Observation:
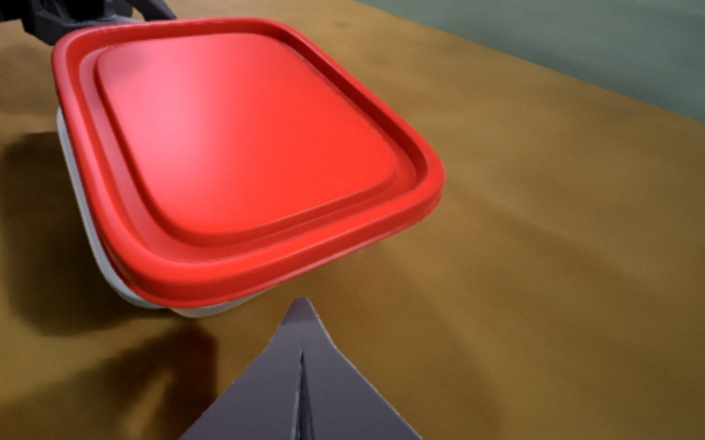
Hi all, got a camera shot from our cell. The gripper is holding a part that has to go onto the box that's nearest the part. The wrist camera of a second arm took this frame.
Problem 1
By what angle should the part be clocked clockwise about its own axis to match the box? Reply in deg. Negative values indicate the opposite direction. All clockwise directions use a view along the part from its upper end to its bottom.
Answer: -1
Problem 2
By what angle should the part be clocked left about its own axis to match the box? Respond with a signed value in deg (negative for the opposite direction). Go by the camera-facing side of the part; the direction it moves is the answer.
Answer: -1
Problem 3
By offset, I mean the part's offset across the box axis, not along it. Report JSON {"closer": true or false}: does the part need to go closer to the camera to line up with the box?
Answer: {"closer": false}
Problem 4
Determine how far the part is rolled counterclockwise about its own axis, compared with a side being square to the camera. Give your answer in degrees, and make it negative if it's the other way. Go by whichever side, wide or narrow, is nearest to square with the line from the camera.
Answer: +23
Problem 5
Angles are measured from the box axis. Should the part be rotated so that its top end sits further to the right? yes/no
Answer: no
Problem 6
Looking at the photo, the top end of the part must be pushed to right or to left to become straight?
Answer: left
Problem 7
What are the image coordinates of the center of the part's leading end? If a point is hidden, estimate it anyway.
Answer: (237, 116)
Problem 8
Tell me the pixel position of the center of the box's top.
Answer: (205, 135)
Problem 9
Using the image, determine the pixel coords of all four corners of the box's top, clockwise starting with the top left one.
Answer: (44, 93), (249, 41), (410, 188), (113, 334)
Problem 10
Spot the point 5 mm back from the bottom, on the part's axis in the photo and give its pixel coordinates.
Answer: (236, 105)
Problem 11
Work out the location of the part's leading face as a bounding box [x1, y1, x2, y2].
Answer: [55, 31, 440, 307]
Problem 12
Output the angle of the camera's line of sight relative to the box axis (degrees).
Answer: 54
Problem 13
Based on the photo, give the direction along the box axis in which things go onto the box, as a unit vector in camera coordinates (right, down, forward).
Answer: [-0.02, 0.62, 0.79]
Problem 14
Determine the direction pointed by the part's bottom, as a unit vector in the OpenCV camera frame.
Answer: [-0.14, 0.64, 0.75]
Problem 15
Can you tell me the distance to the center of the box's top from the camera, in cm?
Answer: 17.6 cm
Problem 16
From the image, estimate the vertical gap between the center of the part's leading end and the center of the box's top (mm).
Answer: 17
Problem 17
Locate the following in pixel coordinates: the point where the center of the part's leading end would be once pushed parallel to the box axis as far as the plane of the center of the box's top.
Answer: (242, 149)
